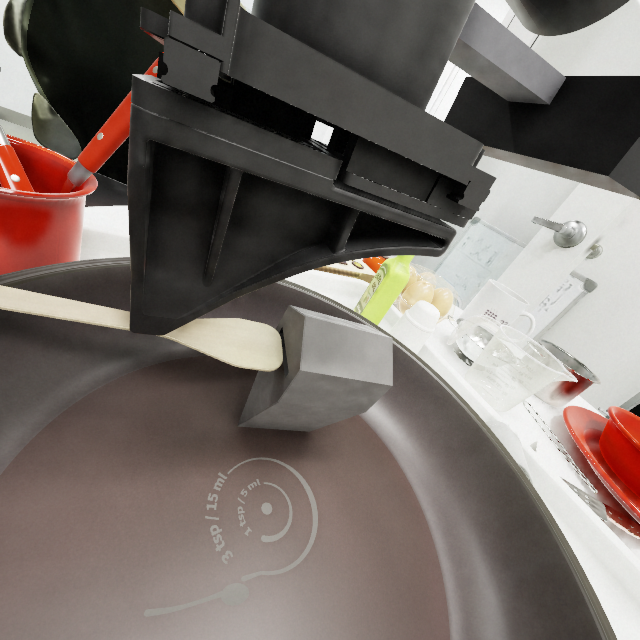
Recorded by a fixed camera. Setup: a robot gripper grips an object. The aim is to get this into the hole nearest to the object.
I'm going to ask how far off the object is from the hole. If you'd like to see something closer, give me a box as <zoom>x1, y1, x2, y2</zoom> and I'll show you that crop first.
<zoom>30, 180, 330, 480</zoom>
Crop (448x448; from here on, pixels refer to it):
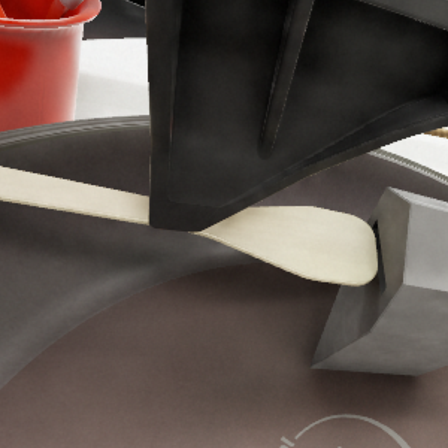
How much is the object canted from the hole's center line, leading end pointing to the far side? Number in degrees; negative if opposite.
0
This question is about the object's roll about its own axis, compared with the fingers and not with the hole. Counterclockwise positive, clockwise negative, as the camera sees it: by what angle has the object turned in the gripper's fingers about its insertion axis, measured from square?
-12°
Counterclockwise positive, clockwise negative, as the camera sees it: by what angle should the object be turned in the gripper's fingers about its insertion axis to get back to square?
12°
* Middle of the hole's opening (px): [378, 255]
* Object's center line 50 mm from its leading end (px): [214, 222]
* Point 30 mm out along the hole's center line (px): [288, 237]
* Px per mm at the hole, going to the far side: 1.1
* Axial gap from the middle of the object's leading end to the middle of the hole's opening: 0.9 mm
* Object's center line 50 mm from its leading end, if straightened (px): [215, 221]
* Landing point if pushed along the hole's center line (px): [378, 253]
